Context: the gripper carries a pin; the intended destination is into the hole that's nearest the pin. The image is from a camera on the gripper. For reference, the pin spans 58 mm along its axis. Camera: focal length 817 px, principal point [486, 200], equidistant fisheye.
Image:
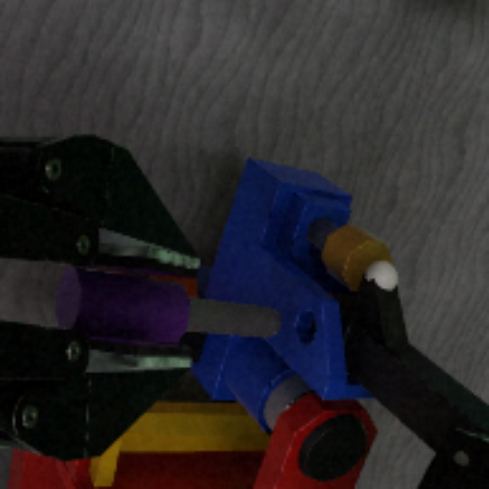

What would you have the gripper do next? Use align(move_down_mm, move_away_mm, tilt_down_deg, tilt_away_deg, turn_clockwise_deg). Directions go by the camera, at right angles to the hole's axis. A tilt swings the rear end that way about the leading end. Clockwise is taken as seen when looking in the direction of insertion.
align(0.3, -7.3, 0, 5, 0)
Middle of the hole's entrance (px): [304, 326]
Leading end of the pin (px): [274, 322]
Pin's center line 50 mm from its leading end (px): [100, 304]
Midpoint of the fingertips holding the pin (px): [130, 307]
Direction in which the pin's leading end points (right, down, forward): [0.61, 0.17, 0.77]
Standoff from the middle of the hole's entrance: 4.5 mm
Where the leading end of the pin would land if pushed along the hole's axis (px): [289, 324]
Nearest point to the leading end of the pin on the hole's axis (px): [290, 325]
